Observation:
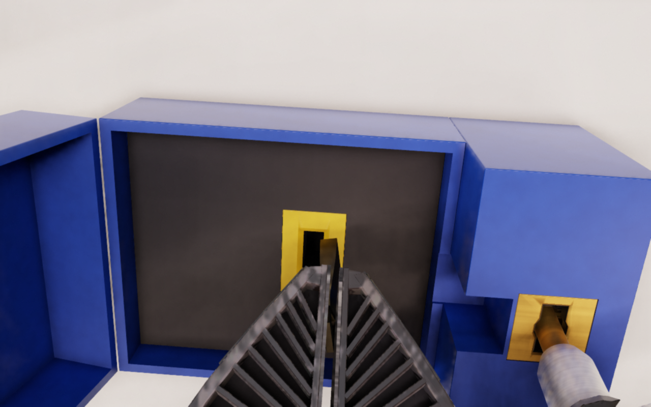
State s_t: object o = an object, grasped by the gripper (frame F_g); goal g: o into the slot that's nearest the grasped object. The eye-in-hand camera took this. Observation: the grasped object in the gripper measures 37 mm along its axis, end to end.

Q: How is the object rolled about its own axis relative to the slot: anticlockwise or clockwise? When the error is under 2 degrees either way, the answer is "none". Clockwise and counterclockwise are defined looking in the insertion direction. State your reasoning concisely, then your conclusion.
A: Across its leading end, its midline runs from (322, 259) to (339, 257)
Matched to the slot, that would run from (322, 257) to (339, 259)
So it's rolled about 10° anticlockwise
So: Anticlockwise
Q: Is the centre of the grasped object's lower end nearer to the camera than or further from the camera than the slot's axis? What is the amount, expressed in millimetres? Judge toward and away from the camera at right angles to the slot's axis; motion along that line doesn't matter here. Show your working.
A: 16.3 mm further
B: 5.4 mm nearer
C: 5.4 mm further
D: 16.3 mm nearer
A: Leading end at (331, 258), slot at (312, 253)
Gap along the axis ≈ 12.7 mm
Pushed straight in, it lands at (332, 239)
Its miss has a component of 17.4 px nearer to the camera
Scale that way ≈ 3.2 px/mm
Offset = 17.4 / 3.2 = 5.4 mm
So: B
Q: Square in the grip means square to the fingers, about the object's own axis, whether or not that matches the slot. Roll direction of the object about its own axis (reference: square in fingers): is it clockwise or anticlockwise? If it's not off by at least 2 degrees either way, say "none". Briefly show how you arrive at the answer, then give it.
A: Across its leading end, its midline runs from (322, 259) to (339, 257)
Square in the fingers, that would run from (322, 257) to (339, 259)
So it's rolled about 10° anticlockwise
So: Anticlockwise
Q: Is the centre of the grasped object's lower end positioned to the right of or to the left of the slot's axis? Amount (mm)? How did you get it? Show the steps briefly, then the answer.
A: Leading end at (331, 258), slot at (312, 253)
Gap along the axis ≈ 12.7 mm
Pushed straight in, it lands at (332, 239)
Its miss has a component of 18.3 px to the right
Scale that way ≈ 3.51 px/mm
Offset = 18.3 / 3.51 = 5.2 mm
So: 5.2 mm right
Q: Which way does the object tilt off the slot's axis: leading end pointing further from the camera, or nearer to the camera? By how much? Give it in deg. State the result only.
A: 0 degrees
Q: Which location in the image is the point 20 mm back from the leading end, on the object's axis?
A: (329, 295)
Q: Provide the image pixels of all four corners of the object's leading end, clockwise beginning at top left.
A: (320, 239), (337, 237), (341, 277), (325, 278)
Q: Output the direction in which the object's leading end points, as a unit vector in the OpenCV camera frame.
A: [0.02, -0.34, 0.94]
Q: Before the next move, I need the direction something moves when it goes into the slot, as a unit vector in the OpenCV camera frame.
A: [0.05, -0.35, 0.94]
